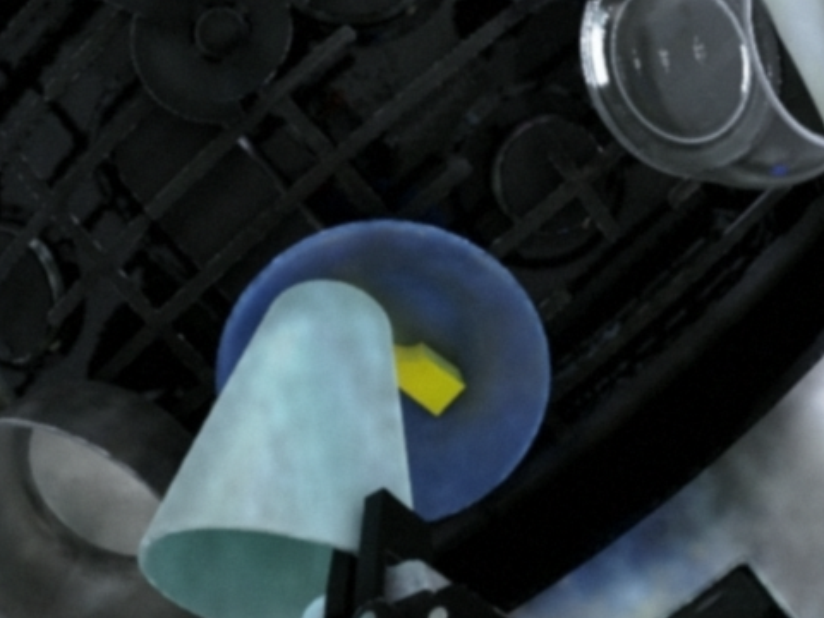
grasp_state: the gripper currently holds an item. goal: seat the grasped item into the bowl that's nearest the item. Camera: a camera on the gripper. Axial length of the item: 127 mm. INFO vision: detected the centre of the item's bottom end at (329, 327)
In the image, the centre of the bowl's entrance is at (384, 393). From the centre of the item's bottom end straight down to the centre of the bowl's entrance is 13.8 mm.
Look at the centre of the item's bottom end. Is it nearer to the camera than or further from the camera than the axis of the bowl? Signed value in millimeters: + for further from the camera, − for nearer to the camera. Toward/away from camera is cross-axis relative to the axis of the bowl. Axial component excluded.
-38.8

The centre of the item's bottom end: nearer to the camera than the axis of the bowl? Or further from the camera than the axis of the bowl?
Nearer

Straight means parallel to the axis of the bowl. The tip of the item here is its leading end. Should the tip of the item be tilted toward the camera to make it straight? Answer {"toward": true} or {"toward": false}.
{"toward": false}

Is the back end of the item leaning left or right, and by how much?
Left, 6°

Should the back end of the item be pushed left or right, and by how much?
Right, 6°

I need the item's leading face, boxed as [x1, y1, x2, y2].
[270, 278, 389, 370]

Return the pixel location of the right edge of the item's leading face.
(389, 331)

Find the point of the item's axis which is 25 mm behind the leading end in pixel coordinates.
(321, 366)

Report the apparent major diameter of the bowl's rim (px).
325

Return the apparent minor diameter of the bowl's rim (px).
296

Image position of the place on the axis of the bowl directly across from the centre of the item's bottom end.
(385, 405)

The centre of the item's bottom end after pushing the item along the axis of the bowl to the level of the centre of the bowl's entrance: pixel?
(330, 318)

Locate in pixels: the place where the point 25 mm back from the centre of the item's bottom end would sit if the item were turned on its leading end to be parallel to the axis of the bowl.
(326, 346)
